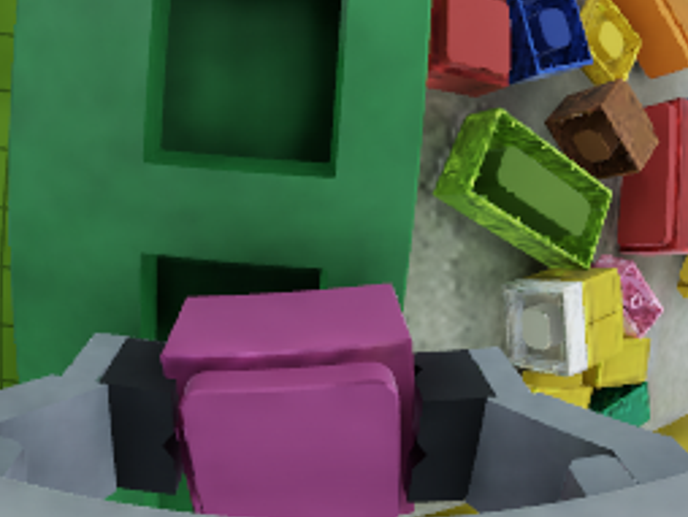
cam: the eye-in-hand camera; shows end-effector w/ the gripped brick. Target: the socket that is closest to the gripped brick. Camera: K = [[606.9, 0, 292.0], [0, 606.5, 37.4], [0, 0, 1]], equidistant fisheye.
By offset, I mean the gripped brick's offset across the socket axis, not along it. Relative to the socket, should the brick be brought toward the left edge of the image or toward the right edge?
It should be brought toward the left edge.

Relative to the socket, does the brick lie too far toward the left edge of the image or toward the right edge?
It lies too far toward the right edge.

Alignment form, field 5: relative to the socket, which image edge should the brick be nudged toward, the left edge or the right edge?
Left edge

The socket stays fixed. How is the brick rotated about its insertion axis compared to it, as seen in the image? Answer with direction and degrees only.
counterclockwise 9 degrees

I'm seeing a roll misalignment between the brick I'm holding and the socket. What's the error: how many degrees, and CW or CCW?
9° CCW

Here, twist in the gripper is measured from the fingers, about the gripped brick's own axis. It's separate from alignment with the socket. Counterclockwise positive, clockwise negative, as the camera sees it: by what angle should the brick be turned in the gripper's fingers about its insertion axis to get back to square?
-7°

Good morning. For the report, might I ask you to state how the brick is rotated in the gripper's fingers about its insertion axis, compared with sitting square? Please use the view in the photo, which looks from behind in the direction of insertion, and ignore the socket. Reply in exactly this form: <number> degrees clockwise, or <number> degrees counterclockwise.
7 degrees counterclockwise
